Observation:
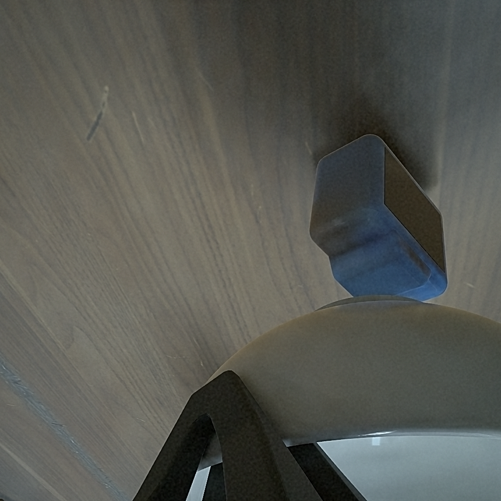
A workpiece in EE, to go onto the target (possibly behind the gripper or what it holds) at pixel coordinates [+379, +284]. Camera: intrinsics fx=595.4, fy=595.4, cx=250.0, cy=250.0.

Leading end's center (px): (370, 336)
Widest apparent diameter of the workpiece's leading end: 153 px
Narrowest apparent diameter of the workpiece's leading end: 76 px
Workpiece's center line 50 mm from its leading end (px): (384, 474)
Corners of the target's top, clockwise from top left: (333, 280), (397, 256), (425, 287), (362, 308)
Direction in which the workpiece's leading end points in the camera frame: [0.03, -0.78, 0.62]

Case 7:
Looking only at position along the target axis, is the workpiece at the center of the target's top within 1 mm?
No
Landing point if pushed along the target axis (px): (372, 271)

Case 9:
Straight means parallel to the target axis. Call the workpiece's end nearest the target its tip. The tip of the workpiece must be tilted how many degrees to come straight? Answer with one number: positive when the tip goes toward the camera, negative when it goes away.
-4°

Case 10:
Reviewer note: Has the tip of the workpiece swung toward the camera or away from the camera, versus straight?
The tip has swung 4° toward the camera.

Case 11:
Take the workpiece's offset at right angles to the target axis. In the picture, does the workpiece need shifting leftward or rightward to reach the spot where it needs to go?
It needs shifting rightward.

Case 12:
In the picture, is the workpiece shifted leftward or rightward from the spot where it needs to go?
It's shifted leftward.

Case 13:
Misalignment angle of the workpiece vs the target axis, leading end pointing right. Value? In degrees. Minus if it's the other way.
-7

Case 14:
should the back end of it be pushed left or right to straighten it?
left

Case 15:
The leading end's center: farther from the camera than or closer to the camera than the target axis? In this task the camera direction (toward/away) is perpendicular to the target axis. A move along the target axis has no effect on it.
Closer

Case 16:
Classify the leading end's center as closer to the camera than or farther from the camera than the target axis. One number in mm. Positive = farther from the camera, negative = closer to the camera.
-8
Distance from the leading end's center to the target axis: 9 mm
